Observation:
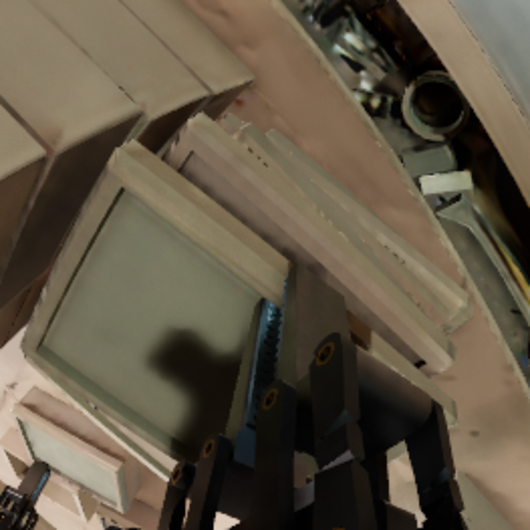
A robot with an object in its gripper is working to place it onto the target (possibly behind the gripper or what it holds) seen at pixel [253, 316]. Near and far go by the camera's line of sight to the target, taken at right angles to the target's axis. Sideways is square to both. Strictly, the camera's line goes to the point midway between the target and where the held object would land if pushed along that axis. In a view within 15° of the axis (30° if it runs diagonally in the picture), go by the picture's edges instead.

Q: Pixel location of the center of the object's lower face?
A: [221, 367]

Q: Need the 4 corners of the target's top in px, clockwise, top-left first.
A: [186, 124], [451, 366], [301, 448], [97, 278]

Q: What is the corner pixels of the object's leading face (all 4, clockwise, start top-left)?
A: [132, 137], [457, 403], [282, 506], [30, 334]

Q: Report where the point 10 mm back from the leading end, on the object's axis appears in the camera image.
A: [215, 381]

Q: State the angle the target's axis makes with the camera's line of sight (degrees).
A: 44°

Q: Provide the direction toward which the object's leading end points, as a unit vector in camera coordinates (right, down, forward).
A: [0.17, -0.60, 0.79]

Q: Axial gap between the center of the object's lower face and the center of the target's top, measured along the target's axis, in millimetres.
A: 46.2 mm

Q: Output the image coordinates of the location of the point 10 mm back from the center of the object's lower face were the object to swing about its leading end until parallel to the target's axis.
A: [212, 381]

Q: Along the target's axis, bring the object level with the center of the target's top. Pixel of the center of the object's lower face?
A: [259, 311]

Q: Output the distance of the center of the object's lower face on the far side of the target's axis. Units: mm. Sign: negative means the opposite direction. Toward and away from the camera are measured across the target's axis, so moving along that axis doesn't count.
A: -5.6

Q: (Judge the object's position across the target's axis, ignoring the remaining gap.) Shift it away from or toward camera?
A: Away

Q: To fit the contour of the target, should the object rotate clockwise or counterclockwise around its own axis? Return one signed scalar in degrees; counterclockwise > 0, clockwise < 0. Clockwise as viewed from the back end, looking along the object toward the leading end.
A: 0

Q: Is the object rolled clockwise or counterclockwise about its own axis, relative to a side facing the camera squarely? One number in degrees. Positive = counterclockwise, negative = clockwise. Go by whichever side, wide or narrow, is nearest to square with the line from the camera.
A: -16

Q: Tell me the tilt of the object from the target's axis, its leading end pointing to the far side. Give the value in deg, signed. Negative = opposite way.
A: +7

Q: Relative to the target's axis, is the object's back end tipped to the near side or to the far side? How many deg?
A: Near side, 7°

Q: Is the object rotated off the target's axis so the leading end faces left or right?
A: Left

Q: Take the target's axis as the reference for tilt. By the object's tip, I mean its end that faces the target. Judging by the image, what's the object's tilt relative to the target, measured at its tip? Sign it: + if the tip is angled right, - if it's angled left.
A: -6°
